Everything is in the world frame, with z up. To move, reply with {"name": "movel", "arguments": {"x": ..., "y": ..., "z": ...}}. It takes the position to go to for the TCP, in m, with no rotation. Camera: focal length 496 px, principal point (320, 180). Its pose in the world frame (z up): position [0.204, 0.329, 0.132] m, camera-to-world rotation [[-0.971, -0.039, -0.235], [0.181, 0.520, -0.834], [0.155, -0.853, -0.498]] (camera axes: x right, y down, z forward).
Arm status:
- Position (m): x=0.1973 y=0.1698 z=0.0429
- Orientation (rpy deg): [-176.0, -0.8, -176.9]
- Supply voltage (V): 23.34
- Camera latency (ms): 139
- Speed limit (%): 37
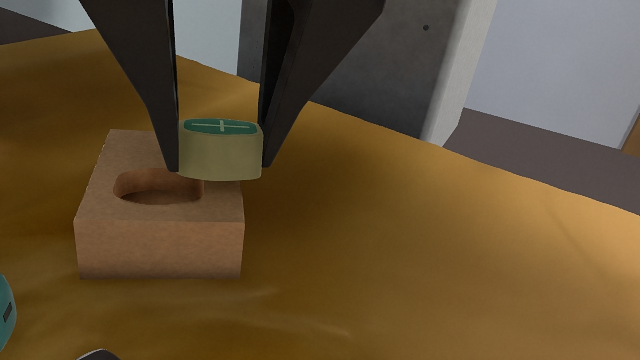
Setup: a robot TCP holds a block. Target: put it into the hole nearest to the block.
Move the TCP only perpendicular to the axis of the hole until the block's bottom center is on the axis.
{"name": "movel", "arguments": {"x": 0.2178, "y": 0.1707, "z": 0.0429}}
